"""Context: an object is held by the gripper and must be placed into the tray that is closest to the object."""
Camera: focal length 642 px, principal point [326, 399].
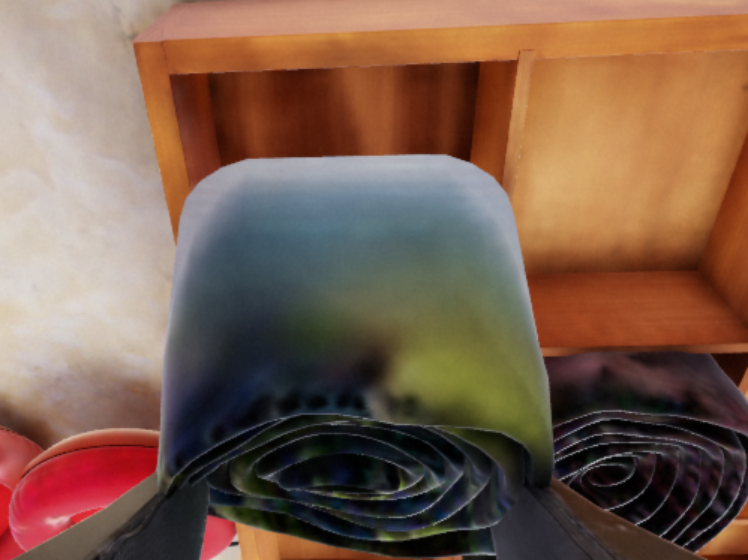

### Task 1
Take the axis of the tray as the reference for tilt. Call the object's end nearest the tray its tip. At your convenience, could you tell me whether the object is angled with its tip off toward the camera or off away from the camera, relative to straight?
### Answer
Toward

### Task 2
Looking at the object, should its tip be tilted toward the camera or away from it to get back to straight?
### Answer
away

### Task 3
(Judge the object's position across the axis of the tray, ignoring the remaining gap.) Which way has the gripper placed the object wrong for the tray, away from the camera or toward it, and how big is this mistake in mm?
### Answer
Away from the camera, 5.9 mm.

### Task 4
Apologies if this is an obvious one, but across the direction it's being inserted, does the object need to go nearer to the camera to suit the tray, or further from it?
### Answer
nearer

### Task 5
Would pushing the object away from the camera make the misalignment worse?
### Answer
Yes
